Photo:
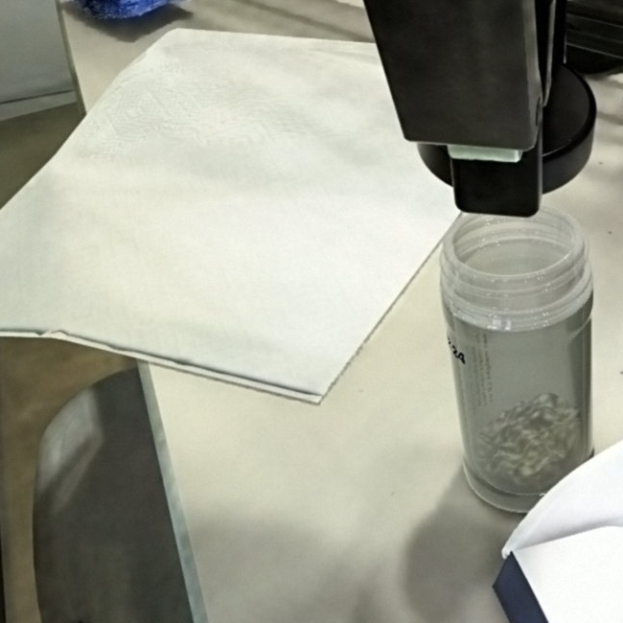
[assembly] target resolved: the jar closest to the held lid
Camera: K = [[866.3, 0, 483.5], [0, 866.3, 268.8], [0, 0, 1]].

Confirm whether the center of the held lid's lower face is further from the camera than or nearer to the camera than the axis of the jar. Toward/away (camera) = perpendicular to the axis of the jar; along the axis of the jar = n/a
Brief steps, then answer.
Bottom at (504, 137), jar at (512, 237)
Gap along the axis ≈ 31.7 mm
Pushed straight on, it lands at (511, 230)
Its miss has a component of 6.8 px further from the camera
Scale that way ≈ 1.83 px/mm
Offset = 6.8 / 1.83 = 3.7 mm
So: Further

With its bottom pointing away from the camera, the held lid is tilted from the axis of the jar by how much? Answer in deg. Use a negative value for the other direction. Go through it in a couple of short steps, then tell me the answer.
If it were straight, the held lid would be seen about 63° from end-on
It's seen about 48° from end-on
Its top leans 63 - 48 = 15° nearer to the camera, so its bottom points further from the camera
So: 15

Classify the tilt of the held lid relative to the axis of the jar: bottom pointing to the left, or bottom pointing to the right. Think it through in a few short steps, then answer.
Bottom at (504, 137)
10 mm back along its center line: (505, 109)
If it were straight, that would be at (501, 104)
The difference has a component of 3.3 px to the right
At about 3.64 px/mm, that's 3.3 / 3.64 = 0.9 mm
Its top leans asin(0.9 / 10) = 5° that way, so its bottom points to the left
So: Left
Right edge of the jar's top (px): (584, 231)
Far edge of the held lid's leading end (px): (502, 81)
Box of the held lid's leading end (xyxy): [416, 81, 592, 200]
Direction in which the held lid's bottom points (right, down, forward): [-0.02, 0.64, 0.77]
